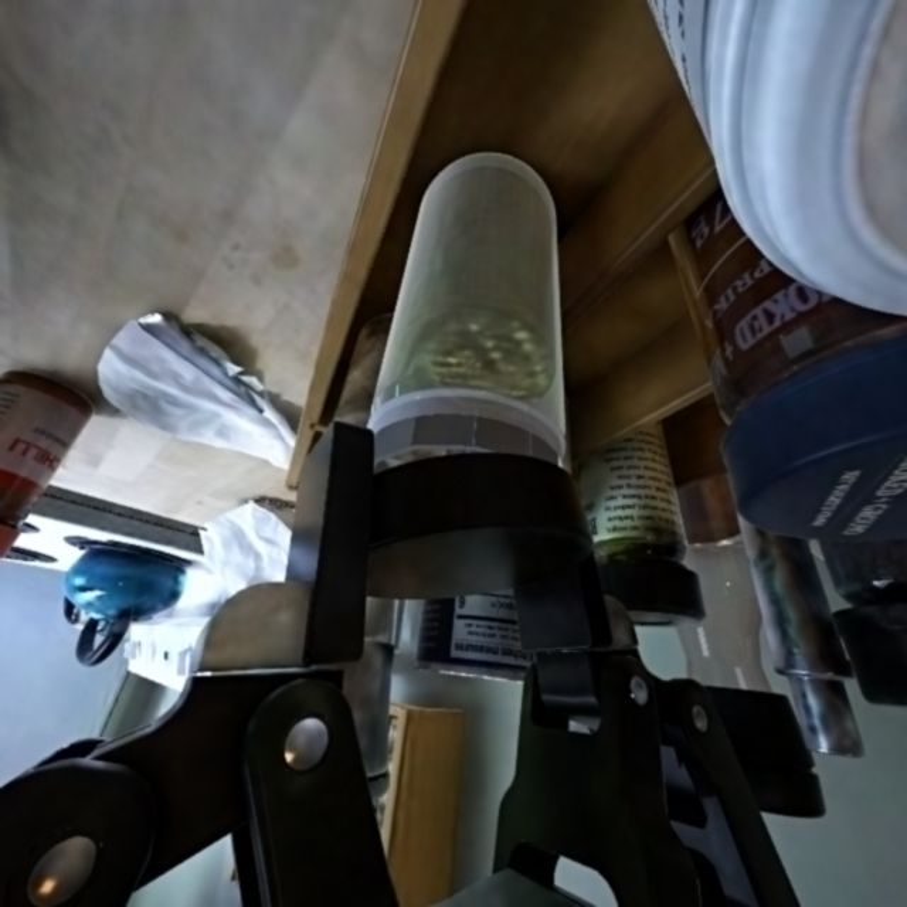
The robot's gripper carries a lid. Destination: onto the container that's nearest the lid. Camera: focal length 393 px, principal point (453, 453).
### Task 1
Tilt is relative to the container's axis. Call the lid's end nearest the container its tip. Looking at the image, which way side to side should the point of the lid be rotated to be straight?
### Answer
Right
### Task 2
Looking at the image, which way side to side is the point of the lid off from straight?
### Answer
Left
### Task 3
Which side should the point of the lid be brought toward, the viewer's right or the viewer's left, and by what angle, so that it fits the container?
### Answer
The viewer's right, 12°
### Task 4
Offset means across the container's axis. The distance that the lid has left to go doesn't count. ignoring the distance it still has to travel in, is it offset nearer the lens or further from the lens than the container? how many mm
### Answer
nearer the lens, 3.6 mm
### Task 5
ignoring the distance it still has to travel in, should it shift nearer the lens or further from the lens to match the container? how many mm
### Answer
further from the lens, 3.6 mm
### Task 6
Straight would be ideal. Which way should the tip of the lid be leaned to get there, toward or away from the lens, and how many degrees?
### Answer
Toward the lens, 2°
